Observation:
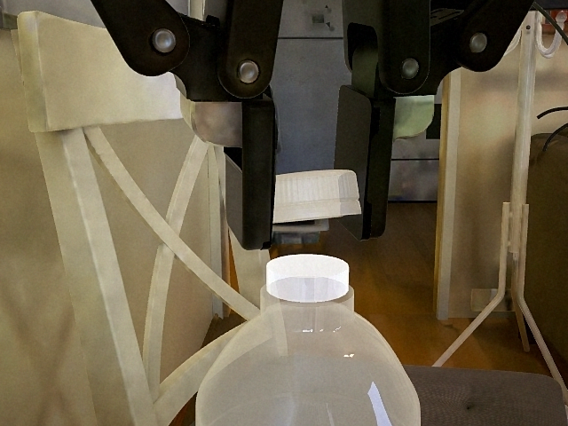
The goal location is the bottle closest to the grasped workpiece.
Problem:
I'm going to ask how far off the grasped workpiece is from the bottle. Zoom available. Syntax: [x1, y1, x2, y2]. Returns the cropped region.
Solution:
[220, 140, 370, 290]
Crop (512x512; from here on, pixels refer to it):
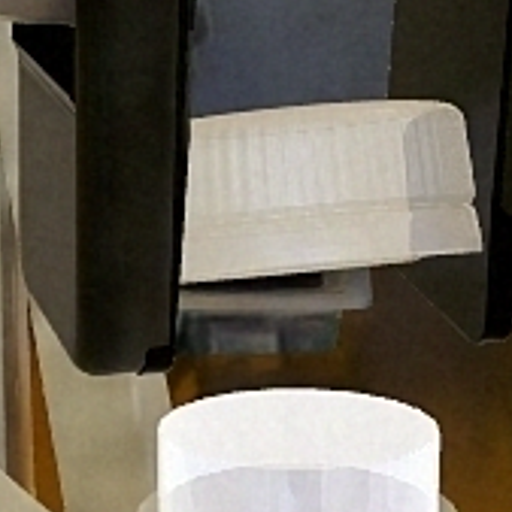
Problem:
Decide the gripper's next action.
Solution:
Swing the grasped workpiece's top 6 degrees to the right and 13 degrees nearer to the camera, pivoting on its bottom. Then guide it straight on.
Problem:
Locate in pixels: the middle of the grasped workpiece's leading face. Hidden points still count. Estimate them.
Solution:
(302, 269)
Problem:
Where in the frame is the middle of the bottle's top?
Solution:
(298, 425)
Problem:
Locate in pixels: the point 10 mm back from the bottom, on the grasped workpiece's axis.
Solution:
(290, 139)
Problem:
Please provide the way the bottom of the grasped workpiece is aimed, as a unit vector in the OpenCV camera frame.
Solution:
[0.09, 1.00, -0.03]
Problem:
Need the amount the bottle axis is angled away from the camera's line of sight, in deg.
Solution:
74 degrees
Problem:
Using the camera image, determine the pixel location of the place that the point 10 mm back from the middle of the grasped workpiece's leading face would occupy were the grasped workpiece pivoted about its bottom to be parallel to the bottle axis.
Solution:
(303, 140)
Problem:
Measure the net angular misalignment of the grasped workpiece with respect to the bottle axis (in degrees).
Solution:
15 degrees
